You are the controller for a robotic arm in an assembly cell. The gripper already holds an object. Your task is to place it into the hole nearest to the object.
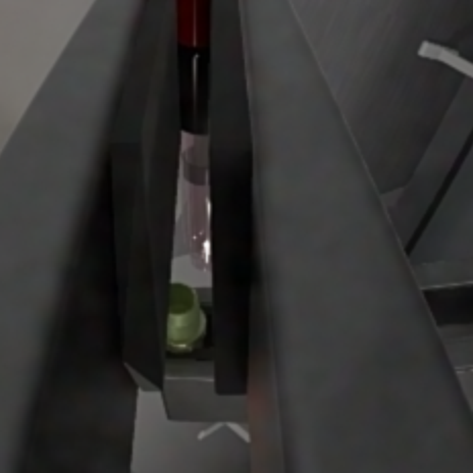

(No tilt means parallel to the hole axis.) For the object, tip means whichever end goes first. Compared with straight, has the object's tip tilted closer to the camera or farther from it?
Closer to the camera.
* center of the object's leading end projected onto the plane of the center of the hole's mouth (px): (207, 304)
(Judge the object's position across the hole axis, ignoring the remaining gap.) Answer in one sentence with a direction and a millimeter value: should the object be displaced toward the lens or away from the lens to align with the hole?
It should be displaced 1.9 mm away from the lens.
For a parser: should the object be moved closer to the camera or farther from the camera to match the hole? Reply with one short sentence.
It should be moved farther from the camera.
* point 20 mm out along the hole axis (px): (170, 242)
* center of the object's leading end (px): (206, 259)
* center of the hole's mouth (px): (176, 298)
